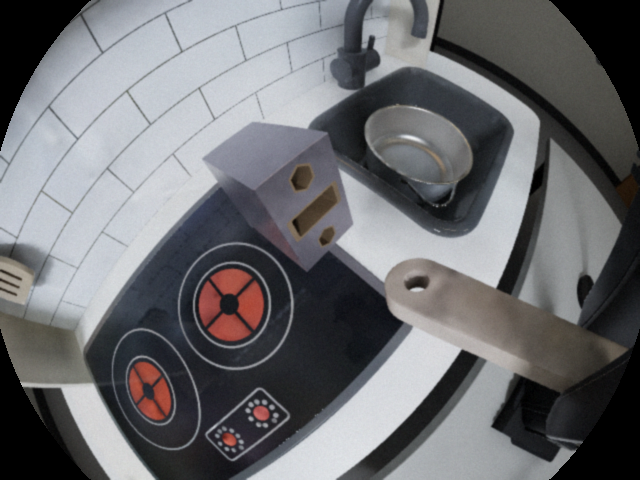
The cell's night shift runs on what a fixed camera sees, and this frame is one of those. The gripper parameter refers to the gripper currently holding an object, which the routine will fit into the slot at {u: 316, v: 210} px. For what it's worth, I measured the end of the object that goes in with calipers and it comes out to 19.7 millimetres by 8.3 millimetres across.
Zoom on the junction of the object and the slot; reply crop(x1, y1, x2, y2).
crop(240, 110, 600, 470)
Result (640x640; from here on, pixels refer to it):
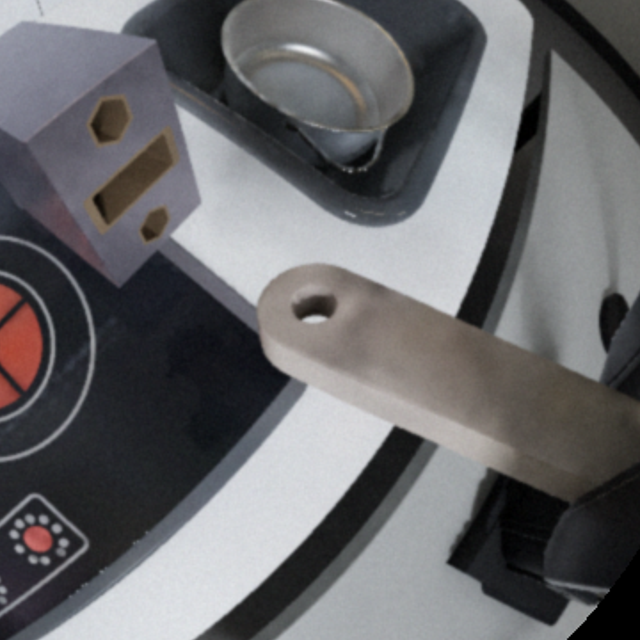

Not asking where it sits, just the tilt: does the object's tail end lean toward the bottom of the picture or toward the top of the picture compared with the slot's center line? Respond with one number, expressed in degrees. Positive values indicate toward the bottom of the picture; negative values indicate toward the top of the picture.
-7

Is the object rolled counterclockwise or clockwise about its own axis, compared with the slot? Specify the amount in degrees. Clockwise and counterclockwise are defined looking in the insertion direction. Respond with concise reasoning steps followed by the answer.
Across its leading end, its midline runs from [251, 317] to [285, 279]
Matched to the slot, that would run from [252, 320] to [284, 277]
So it's rolled about 9° clockwise
So: clockwise, 9°

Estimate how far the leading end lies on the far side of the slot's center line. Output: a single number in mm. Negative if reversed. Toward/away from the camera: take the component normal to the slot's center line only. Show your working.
Leading end at [269, 298], slot at [135, 179]
Gap along the axis ≈ 32.8 mm
Pushed straight in, it lands at [145, 220]
Its miss has a component of 29.3 px to the far side
Scale that way ≈ 2.92 px/mm
Offset = 29.3 / 2.92 = 10.0 mm
So: 10.0

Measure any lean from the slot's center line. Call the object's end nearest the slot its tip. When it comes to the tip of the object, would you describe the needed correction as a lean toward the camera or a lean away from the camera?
Toward

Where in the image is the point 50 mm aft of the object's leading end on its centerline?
[529, 416]

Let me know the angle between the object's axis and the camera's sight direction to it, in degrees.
63°

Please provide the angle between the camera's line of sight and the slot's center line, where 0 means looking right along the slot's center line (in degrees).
50°

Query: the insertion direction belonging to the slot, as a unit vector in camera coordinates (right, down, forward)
[-0.68, -0.45, 0.58]

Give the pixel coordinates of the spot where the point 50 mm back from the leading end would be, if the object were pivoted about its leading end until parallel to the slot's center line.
[494, 443]
